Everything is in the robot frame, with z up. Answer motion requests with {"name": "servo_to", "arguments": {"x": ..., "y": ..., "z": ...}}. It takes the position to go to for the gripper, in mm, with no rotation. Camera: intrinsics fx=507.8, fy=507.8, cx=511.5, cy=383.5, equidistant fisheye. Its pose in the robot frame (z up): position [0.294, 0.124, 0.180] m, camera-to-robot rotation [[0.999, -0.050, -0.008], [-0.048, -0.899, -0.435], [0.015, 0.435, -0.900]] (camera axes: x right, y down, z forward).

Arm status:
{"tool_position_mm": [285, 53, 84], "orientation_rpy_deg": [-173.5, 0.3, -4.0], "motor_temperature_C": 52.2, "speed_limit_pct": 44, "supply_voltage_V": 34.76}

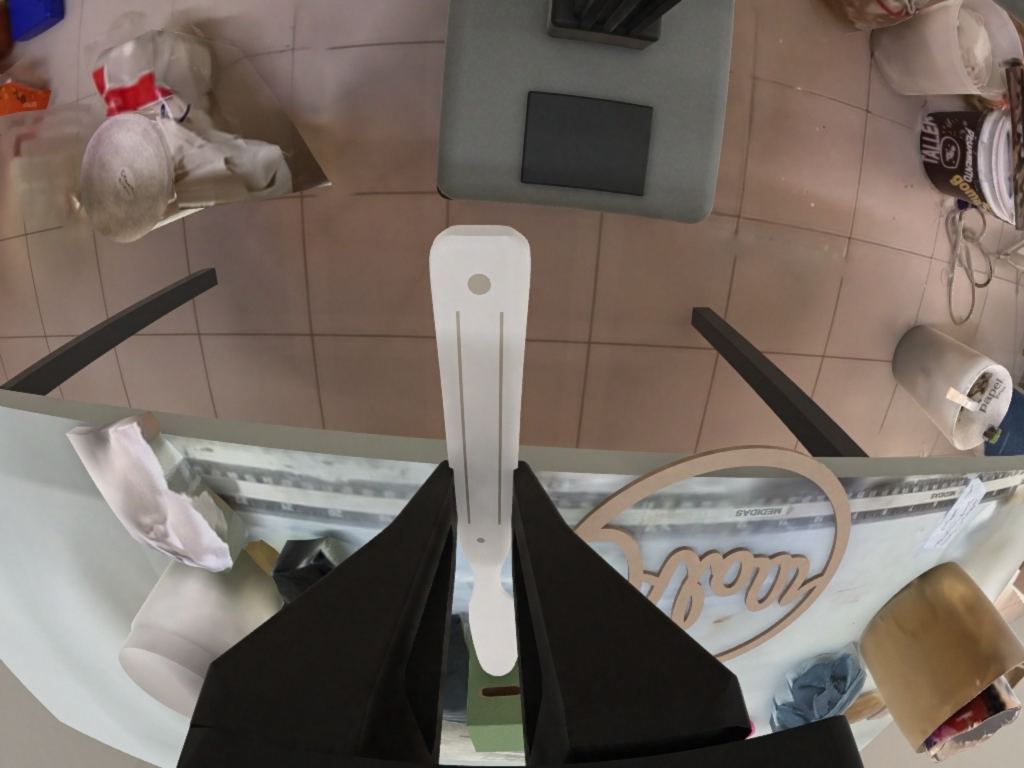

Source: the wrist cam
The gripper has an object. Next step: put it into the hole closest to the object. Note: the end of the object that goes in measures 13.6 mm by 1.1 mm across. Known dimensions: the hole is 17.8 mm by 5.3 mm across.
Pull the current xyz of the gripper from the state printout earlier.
[285, 53, 84]
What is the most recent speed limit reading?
44%
